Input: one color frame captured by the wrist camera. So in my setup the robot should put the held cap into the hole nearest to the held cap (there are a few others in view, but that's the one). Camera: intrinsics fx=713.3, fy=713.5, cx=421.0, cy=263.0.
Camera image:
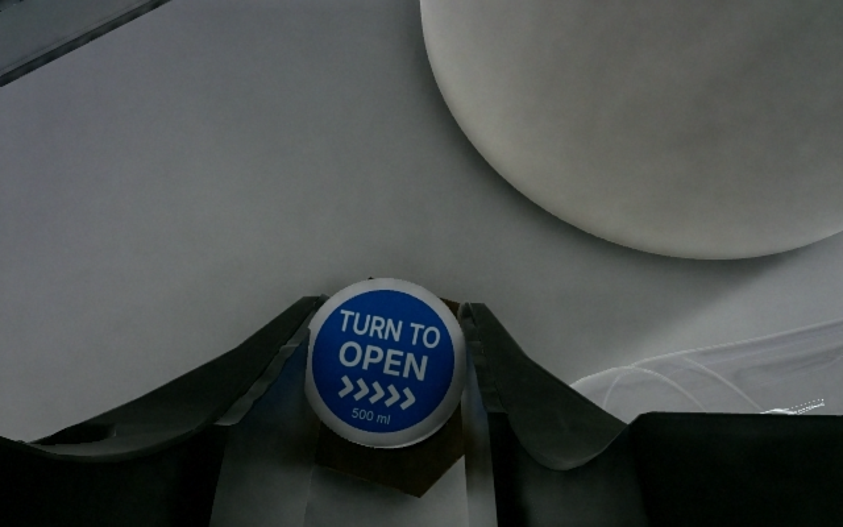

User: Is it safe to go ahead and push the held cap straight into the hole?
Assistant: Yes. It's lined up and straight, so guide it straight in.
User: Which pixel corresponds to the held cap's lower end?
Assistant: [389, 370]
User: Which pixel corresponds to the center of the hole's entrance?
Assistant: [394, 382]
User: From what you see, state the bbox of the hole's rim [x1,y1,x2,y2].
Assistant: [327, 317, 460, 451]
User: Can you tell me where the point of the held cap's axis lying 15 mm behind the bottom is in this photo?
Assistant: [384, 361]
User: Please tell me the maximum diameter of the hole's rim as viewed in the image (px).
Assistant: 134 px
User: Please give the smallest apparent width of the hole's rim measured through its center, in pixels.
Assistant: 132 px
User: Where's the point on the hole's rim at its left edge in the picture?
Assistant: [327, 382]
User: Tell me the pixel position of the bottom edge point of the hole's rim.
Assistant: [393, 451]
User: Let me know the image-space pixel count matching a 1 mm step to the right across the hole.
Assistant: 4.2
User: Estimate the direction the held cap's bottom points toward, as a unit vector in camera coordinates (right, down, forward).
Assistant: [0.02, 0.25, 0.97]
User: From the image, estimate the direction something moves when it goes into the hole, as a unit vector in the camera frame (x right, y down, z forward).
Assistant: [-0.01, 0.26, 0.96]
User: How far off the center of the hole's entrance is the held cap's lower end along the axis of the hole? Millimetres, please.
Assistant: Unclear from nearly end-on: probably 16 to 35 mm. A side view would settle it.
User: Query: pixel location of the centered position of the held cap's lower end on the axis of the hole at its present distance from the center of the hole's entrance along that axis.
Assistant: [389, 367]
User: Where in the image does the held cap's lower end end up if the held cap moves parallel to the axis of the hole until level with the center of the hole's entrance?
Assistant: [394, 384]
